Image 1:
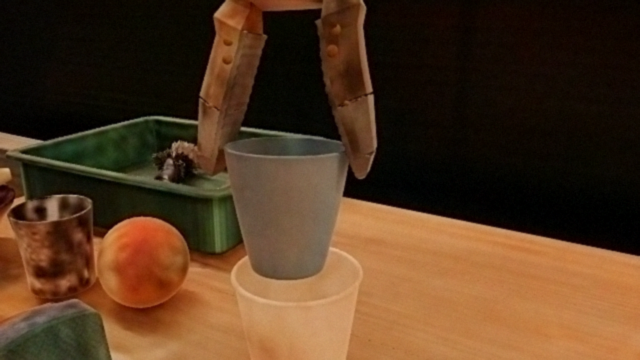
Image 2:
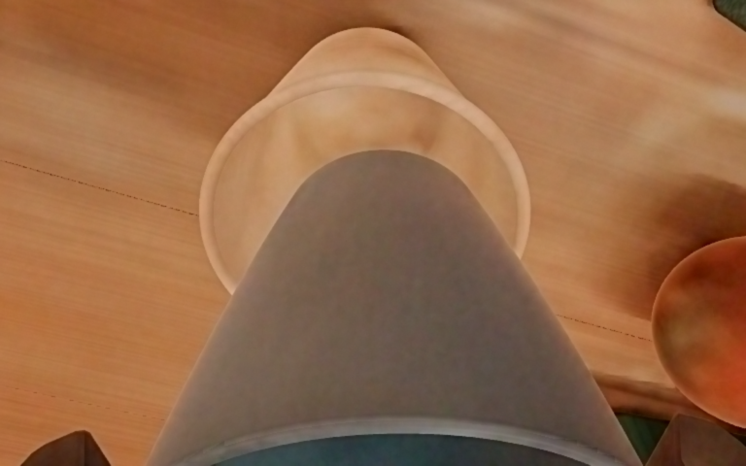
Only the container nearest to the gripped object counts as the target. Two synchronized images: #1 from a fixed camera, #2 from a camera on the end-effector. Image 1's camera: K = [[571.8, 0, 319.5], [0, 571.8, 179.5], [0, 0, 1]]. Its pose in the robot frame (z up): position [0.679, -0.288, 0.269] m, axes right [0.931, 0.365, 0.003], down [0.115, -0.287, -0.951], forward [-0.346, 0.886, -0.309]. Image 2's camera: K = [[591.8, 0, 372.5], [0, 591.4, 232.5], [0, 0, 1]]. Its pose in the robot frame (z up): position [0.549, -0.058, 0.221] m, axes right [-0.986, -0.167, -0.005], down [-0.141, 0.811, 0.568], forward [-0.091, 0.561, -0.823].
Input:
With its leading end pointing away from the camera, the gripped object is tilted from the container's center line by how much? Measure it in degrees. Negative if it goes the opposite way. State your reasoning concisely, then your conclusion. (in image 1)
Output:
If it were straight, the gripped object would be seen about 63° from end-on
It's seen about 69° from end-on
Its tail end leans 69 - 63 = 6° away from the camera, so its leading end points toward the camera
Final answer: -6
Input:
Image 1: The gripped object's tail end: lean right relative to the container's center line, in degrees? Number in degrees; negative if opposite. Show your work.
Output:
Leading end at [287, 267]
50 mm back along its center line: [287, 195]
If it were straight, that would be at [286, 197]
The difference has a component of 1.1 px right
At about 1.55 px/mm, that's 1.1 / 1.55 = 0.7 mm
Its tail end leans asin(0.7 / 50) = 1° that way, so its leading end points left
Final answer: +1
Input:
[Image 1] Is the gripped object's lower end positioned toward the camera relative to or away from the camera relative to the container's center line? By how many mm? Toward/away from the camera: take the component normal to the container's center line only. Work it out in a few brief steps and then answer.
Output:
Image 1: leading end at [287, 267], container at [297, 270]
Image 2: leading end at [382, 225], container at [364, 236]
Let g be the gap along the axis, d the offset away from image 1's camera, and s the offset to the right in image 1
s ≈ -6.2 mm
In image 1 it looks 1.8 mm out along the axis: 0.89 g + 0.45 d = 1.8
In image 2 it looks -2.8 mm out along the axis: 0.57 g + 0.79 d + 0.23 s = -2.8
Solving: g = 4.6 mm, d = -5.0 mm
Final answer: toward, 5.0 mm
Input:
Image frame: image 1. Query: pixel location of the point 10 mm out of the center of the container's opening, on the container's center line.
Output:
[297, 257]
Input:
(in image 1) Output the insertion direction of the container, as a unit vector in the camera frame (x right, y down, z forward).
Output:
[0.00, 0.95, 0.31]
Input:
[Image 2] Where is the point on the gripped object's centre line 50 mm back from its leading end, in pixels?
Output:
[387, 391]
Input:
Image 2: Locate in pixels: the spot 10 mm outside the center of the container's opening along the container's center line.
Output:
[363, 258]
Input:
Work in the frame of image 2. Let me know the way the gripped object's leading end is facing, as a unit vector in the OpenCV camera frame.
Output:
[-0.01, -0.65, 0.76]
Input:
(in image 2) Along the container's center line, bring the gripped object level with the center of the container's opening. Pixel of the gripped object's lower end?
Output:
[382, 216]
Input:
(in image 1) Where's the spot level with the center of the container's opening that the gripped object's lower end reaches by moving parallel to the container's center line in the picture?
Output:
[288, 274]
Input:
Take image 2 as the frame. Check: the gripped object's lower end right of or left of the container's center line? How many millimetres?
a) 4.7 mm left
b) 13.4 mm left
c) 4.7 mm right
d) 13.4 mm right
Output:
c
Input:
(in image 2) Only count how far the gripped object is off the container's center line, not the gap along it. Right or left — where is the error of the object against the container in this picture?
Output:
Right
